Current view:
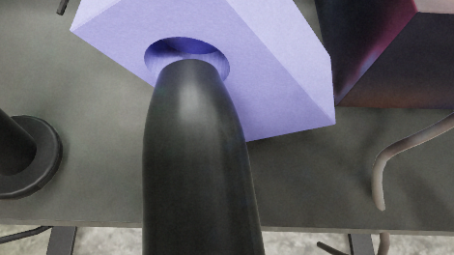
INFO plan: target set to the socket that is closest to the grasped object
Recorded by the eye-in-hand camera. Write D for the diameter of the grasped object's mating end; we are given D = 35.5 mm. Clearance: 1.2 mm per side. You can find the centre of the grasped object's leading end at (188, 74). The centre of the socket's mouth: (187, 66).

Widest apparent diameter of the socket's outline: 87 px
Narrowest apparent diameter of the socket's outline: 51 px
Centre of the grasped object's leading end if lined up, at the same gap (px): (184, 80)
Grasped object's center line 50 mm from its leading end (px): (198, 193)
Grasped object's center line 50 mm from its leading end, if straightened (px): (168, 192)
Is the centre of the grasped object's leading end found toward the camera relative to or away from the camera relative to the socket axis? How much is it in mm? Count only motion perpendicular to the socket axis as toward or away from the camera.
Toward, 5.1 mm
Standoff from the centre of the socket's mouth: 7.9 mm
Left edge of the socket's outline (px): (143, 58)
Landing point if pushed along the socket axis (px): (190, 59)
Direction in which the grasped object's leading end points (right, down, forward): [-0.11, -0.88, 0.46]
